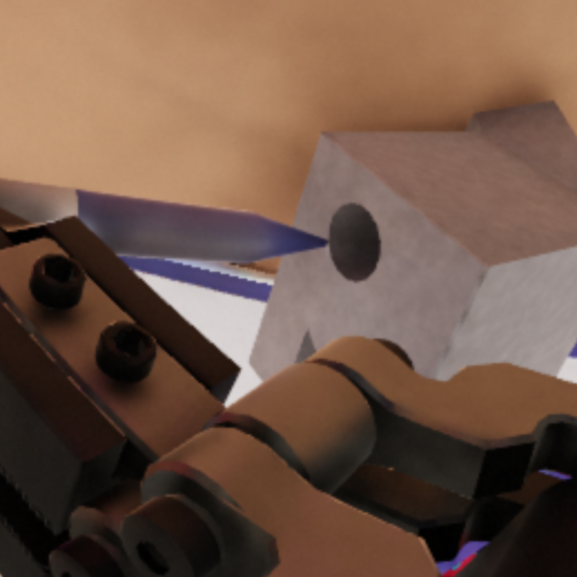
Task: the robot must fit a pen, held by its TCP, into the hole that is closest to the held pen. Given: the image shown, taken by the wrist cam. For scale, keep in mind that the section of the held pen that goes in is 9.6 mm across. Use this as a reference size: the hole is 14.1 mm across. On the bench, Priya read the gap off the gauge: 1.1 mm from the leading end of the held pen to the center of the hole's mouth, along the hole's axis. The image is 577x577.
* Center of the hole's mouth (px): (353, 242)
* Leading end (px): (325, 242)
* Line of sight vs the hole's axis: 50°
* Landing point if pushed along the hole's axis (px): (329, 242)
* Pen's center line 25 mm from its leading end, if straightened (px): (205, 255)

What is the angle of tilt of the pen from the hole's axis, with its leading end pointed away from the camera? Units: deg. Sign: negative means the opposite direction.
-4

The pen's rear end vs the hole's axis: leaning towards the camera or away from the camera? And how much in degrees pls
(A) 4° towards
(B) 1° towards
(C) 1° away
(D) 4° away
D

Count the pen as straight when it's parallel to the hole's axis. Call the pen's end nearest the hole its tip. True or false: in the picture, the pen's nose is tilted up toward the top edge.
False

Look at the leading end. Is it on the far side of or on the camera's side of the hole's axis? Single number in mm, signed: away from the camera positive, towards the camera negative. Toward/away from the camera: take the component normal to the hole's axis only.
6.8

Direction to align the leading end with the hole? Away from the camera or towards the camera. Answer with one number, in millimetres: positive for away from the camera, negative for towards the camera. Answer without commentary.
-6.8
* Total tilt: 9°
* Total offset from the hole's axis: 6.8 mm
